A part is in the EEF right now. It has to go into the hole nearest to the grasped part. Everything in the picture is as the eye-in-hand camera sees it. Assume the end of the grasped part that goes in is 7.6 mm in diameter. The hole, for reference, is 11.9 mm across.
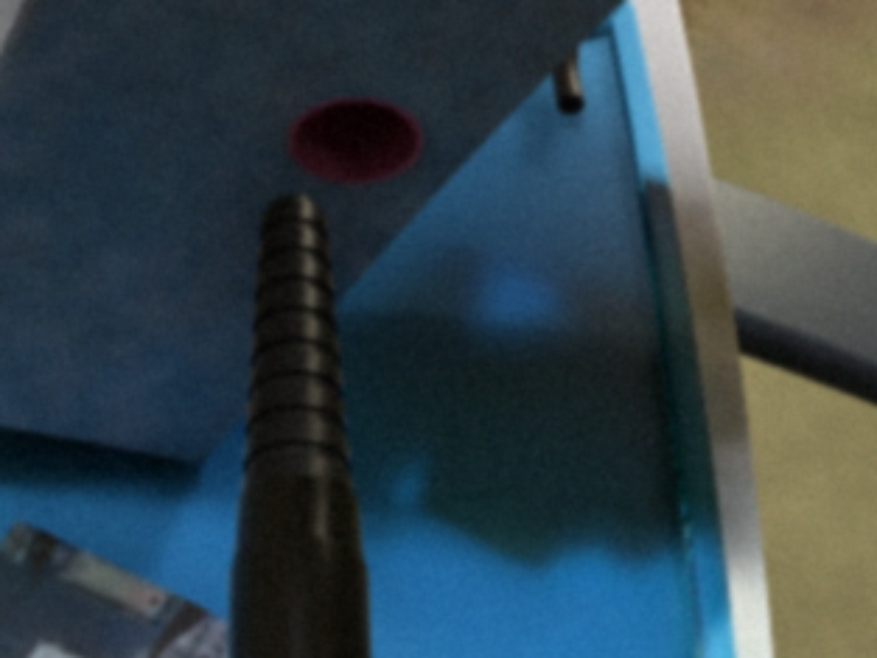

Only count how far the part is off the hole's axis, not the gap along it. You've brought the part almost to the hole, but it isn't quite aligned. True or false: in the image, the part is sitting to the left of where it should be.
True
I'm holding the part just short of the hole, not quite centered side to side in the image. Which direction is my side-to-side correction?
Rightward.
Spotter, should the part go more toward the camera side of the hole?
Yes
